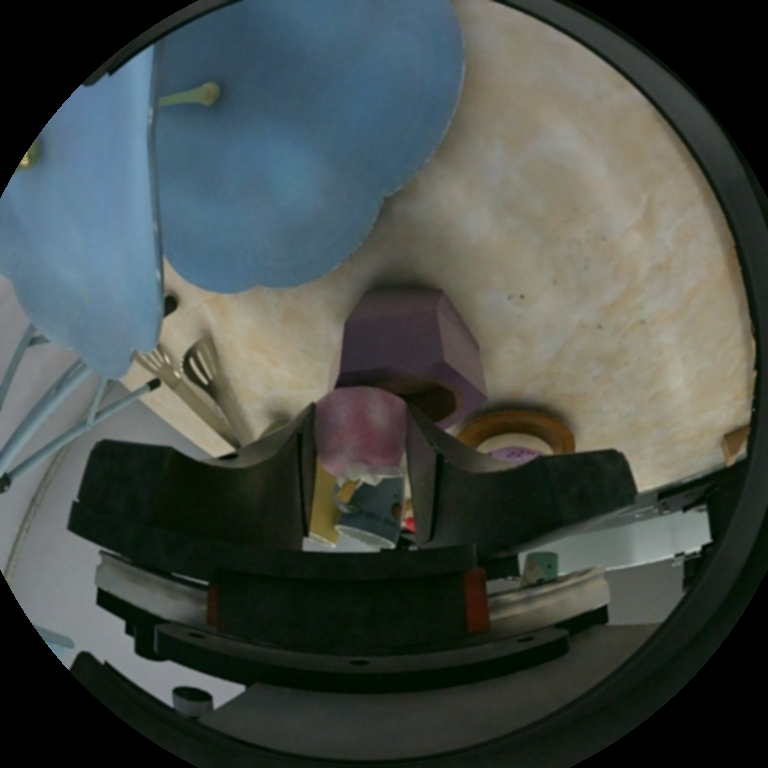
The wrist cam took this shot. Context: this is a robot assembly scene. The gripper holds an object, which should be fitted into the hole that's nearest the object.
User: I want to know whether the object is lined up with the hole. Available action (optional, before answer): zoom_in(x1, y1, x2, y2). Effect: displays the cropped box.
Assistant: zoom_in(230, 250, 540, 560)
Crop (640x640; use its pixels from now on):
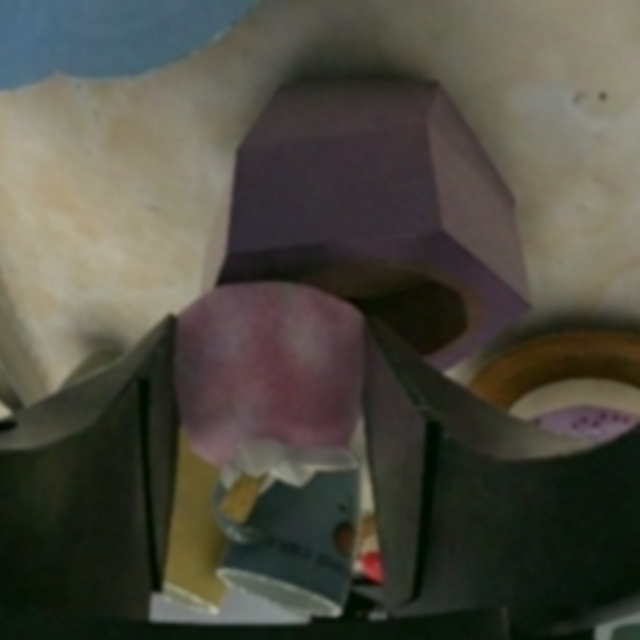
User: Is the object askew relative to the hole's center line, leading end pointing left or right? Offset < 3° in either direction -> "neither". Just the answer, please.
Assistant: neither
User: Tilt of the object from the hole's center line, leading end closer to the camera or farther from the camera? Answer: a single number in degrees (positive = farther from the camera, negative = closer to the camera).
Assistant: +6
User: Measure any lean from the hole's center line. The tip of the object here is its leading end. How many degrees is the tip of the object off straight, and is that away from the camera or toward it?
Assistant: 6°, away from the camera
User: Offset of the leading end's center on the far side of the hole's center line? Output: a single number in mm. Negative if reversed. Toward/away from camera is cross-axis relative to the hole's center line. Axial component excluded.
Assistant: -0.8
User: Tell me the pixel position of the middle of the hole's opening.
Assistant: [359, 326]
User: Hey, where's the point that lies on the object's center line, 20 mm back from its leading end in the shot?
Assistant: [269, 407]
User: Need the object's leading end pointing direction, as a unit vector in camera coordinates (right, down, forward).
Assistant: [-0.02, -0.80, 0.59]
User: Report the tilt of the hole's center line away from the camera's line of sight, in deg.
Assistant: 64
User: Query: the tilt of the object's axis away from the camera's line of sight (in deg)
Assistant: 59
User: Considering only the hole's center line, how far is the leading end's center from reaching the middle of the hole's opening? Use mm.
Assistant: 3.8 mm
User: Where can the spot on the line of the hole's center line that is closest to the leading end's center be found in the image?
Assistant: [359, 339]
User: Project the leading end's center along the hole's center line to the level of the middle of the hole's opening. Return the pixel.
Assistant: [271, 325]
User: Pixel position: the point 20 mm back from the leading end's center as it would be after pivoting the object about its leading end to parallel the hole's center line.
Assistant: [268, 410]
